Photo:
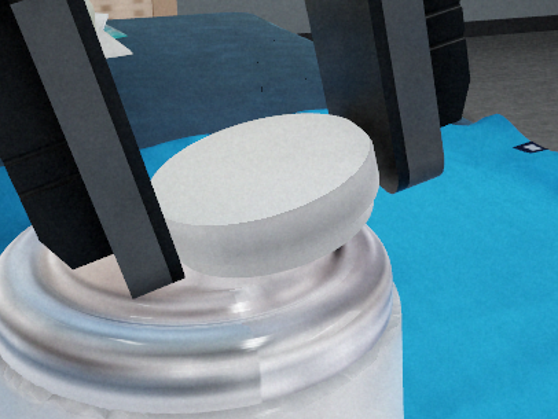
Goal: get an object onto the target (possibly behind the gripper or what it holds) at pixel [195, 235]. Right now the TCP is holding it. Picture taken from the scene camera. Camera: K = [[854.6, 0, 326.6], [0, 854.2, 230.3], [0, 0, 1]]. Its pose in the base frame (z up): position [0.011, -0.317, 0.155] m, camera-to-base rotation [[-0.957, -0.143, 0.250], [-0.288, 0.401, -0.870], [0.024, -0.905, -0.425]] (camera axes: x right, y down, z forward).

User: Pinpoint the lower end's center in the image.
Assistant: (273, 218)
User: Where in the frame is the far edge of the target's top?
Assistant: (198, 182)
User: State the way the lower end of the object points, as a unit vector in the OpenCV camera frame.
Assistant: [0.21, 0.84, 0.50]
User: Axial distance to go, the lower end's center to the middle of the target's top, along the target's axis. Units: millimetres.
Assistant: 4.6 mm
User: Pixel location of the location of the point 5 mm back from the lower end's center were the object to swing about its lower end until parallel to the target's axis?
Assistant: (273, 183)
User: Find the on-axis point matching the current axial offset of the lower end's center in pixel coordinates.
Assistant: (193, 205)
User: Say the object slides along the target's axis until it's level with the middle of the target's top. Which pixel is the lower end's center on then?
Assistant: (273, 249)
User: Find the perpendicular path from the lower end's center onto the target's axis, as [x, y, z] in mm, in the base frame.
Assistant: [11.7, -0.3, 0.0]
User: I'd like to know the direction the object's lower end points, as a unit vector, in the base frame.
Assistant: [-0.19, -0.16, -0.97]
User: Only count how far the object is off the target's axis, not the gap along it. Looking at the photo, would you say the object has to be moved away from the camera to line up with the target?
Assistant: Yes
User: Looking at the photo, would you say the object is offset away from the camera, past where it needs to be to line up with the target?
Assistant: No
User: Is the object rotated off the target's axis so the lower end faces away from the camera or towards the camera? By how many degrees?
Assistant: away, 4.4 degrees
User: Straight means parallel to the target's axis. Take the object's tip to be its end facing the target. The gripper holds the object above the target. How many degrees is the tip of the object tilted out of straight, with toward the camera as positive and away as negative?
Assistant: -4.4°
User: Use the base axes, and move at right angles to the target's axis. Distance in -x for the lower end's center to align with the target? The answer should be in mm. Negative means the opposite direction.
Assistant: -11.7
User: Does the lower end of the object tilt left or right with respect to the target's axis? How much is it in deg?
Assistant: right, 14.0 degrees
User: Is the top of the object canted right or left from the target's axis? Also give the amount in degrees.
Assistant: left, 14.0 degrees
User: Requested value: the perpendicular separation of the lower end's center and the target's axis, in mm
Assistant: 11.7 mm
